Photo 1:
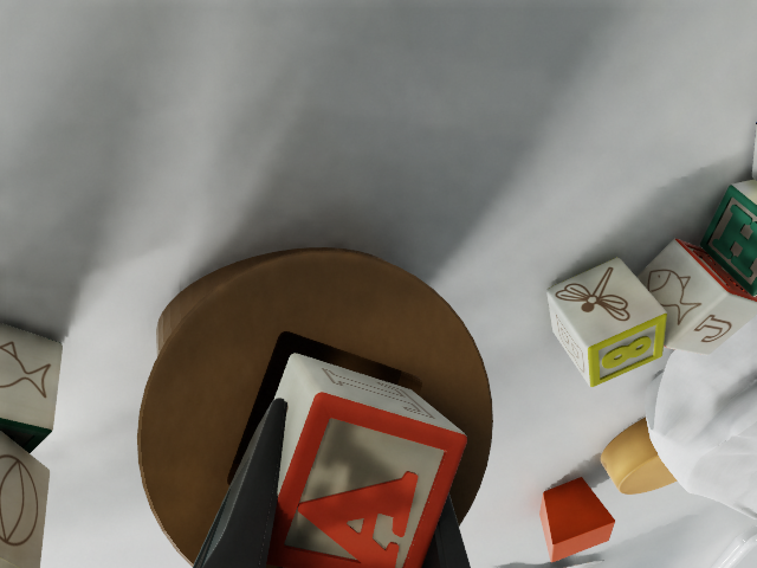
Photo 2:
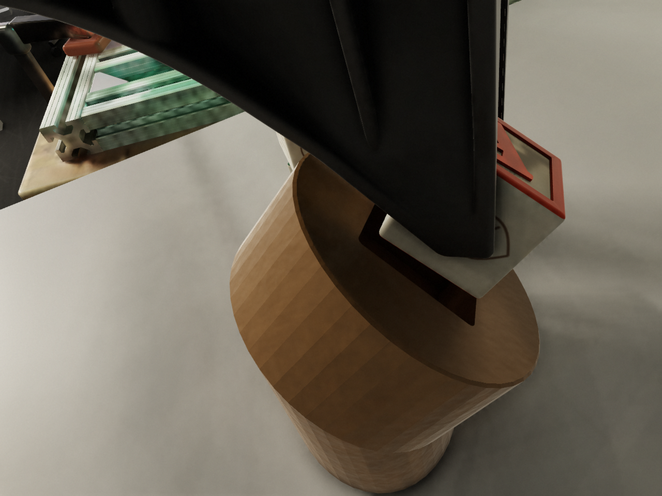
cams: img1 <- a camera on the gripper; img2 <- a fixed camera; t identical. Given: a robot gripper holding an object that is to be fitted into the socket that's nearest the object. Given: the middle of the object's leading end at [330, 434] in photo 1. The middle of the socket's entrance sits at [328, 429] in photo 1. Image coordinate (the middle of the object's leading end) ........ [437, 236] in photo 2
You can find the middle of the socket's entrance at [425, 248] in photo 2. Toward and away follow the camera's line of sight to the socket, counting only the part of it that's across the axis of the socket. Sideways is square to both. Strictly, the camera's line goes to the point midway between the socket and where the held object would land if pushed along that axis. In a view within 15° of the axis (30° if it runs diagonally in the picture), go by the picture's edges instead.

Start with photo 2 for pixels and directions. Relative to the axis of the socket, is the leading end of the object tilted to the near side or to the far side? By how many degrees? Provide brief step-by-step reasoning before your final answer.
If it were straight, the object would be seen about 65° from end-on
It's seen about 59° from end-on
Its rear end leans 65 - 59 = 6° to the near side, so its leading end points to the far side
Final answer: Far side, 6°
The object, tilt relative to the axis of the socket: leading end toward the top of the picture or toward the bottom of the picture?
Down
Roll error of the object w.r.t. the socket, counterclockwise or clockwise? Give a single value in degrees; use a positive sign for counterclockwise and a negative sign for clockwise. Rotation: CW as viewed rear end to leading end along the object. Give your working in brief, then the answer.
Across its leading end, its midline runs from [389, 205] to [484, 267]
Matched to the socket, that would run from [389, 205] to [484, 267]
So it's rolled about 0°
Final answer: 0
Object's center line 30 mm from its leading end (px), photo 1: [368, 496]
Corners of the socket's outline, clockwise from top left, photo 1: [281, 329], [424, 377], [374, 526], [224, 486]
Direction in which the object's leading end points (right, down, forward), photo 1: [-0.29, -0.10, 0.95]
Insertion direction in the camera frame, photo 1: [-0.24, 0.01, 0.97]
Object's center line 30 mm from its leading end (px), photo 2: [512, 152]
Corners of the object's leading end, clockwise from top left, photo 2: [400, 179], [488, 237], [479, 303], [375, 236]
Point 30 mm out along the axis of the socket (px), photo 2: [505, 168]
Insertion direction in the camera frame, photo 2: [-0.54, 0.64, 0.55]
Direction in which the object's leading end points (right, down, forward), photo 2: [-0.45, 0.63, 0.63]
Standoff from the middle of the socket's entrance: 4.8 mm
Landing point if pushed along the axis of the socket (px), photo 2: [425, 248]
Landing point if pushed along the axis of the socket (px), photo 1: [327, 429]
